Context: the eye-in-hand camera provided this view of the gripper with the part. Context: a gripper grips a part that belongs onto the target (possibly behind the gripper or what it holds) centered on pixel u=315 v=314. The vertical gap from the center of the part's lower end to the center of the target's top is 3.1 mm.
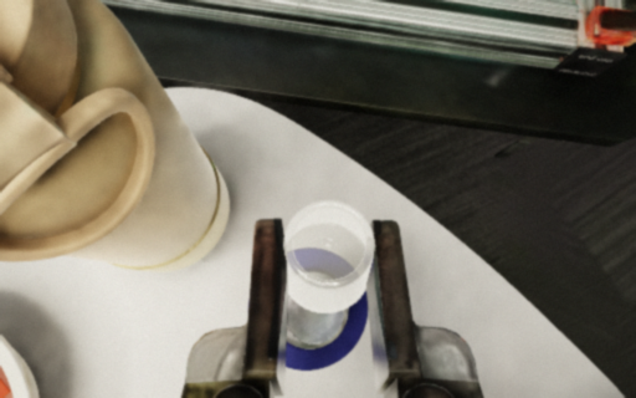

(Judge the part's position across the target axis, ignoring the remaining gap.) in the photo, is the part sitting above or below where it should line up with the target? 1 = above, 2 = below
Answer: 1

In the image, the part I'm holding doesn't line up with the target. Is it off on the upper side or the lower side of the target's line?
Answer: upper

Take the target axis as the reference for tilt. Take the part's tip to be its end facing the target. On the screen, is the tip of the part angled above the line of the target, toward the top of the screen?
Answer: No

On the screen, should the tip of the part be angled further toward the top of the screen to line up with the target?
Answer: Yes

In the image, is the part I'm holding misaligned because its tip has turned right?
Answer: Yes

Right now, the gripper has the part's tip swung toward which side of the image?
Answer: Right

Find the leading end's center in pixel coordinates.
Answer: [325, 266]

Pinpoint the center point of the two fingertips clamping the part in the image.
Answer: [327, 235]

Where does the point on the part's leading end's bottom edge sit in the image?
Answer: [325, 313]

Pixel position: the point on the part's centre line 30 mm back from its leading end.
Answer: [328, 245]

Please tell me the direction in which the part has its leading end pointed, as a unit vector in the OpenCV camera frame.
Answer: [-0.01, 0.32, 0.95]

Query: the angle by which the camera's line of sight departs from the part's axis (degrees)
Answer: 10°

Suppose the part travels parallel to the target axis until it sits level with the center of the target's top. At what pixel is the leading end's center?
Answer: [324, 266]

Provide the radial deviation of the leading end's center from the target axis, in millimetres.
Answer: 14 mm
